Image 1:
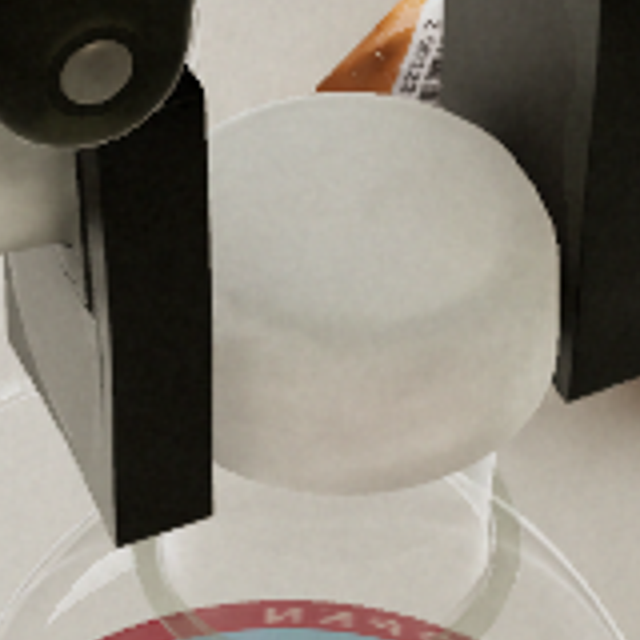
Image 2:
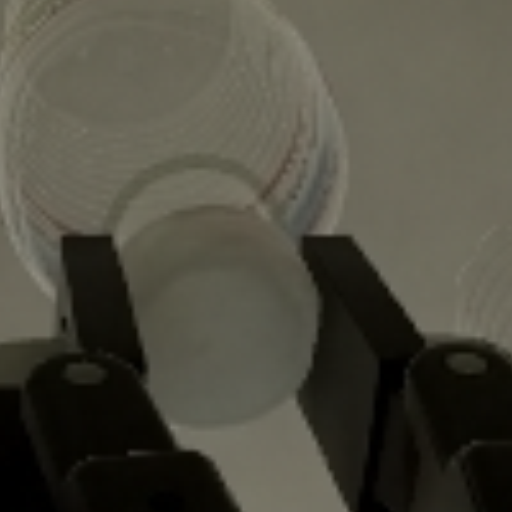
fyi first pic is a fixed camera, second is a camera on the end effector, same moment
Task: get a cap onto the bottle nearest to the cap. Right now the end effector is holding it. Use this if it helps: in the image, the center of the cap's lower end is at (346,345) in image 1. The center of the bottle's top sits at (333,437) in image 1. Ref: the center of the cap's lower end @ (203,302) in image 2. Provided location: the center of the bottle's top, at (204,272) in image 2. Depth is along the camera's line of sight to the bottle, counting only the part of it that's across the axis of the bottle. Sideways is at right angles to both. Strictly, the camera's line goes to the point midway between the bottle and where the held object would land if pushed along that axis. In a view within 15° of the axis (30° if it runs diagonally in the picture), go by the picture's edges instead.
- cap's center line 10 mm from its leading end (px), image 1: (346,237)
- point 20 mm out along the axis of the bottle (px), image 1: (348,232)
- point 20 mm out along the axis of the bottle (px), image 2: (227,332)
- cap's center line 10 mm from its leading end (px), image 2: (217,337)
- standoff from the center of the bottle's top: 8 mm
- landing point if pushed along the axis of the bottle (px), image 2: (196,281)
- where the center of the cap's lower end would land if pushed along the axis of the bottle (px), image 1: (341,420)
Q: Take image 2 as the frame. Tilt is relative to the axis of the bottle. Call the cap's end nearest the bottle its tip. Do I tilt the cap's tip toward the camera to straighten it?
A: No.
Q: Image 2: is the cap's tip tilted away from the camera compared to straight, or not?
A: no
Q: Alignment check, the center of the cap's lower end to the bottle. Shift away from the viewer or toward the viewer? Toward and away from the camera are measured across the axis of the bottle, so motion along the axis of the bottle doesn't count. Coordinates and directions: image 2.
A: toward
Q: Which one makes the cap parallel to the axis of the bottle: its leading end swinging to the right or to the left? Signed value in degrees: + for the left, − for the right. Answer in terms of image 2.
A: -1
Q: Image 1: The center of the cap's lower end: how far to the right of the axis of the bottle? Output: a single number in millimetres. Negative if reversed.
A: 0
